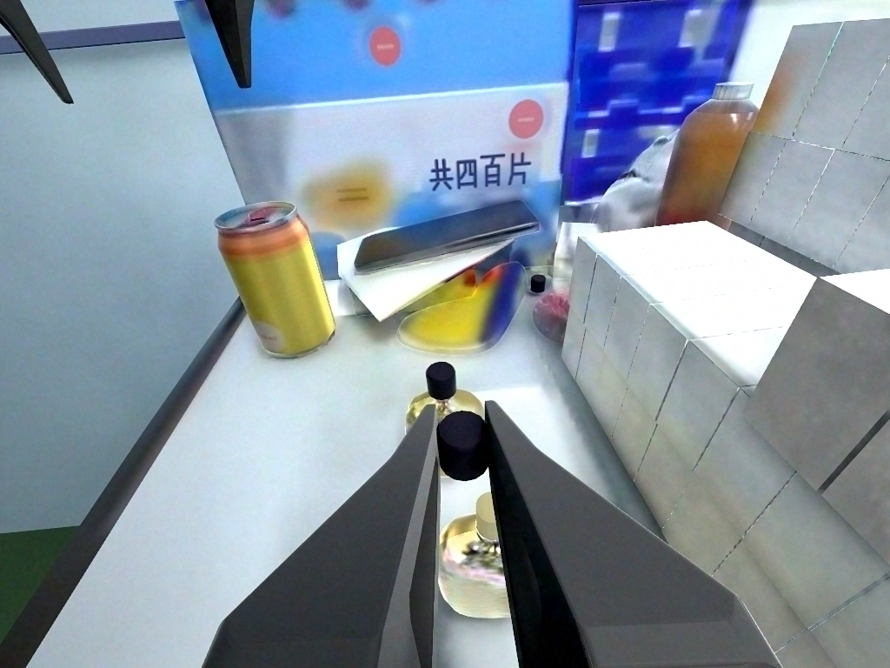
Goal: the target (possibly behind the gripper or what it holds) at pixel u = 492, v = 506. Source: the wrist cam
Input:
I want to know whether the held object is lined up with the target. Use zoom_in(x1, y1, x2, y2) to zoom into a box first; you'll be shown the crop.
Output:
zoom_in(380, 370, 560, 550)
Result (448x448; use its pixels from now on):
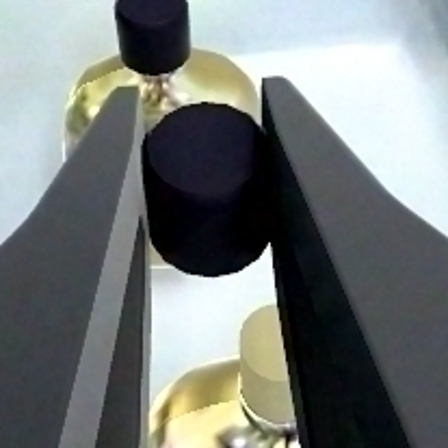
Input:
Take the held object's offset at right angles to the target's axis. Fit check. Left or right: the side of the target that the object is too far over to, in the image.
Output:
Left
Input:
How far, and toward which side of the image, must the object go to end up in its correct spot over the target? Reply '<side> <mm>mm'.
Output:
right 8.5mm
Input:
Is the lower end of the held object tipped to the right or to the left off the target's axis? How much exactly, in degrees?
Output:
0°
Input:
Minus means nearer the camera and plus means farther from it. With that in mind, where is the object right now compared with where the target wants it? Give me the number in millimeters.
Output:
-3.2 mm
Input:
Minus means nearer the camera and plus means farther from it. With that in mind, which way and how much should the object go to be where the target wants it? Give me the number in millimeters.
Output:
+3.2 mm
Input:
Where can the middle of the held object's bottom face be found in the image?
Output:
[210, 224]
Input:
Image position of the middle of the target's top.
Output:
[279, 341]
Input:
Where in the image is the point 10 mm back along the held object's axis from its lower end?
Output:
[207, 169]
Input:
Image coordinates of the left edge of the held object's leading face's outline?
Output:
[147, 224]
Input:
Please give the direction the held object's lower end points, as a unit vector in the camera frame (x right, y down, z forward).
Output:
[0.07, 0.81, 0.58]
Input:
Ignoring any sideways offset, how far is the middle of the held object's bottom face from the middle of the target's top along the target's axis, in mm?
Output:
31.6 mm
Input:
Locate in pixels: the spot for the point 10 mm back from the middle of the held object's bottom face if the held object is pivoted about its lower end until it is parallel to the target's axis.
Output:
[206, 170]
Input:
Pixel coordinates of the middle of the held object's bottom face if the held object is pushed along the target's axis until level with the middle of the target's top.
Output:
[220, 363]
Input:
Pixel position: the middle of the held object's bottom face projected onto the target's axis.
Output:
[280, 200]
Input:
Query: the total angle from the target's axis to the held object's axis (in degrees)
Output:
1°
